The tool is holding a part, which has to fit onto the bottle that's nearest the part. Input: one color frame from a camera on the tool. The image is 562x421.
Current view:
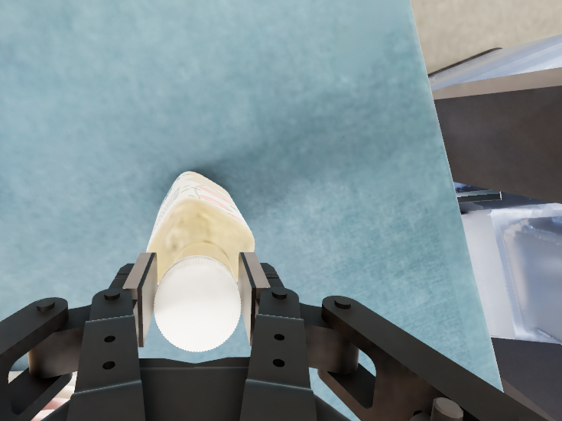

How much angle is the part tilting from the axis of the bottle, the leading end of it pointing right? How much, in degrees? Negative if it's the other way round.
1

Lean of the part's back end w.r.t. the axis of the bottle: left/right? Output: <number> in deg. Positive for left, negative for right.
1

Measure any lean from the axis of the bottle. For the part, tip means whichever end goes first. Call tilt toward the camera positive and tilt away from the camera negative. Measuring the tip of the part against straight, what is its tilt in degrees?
-15°

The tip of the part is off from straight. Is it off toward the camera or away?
away
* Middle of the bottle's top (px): (203, 287)
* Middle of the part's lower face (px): (197, 296)
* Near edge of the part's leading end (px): (194, 255)
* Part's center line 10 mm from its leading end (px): (197, 301)
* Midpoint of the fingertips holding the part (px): (197, 278)
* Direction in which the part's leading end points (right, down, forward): [-0.04, 0.09, 1.00]
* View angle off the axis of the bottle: 26 deg
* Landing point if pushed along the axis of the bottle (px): (197, 287)
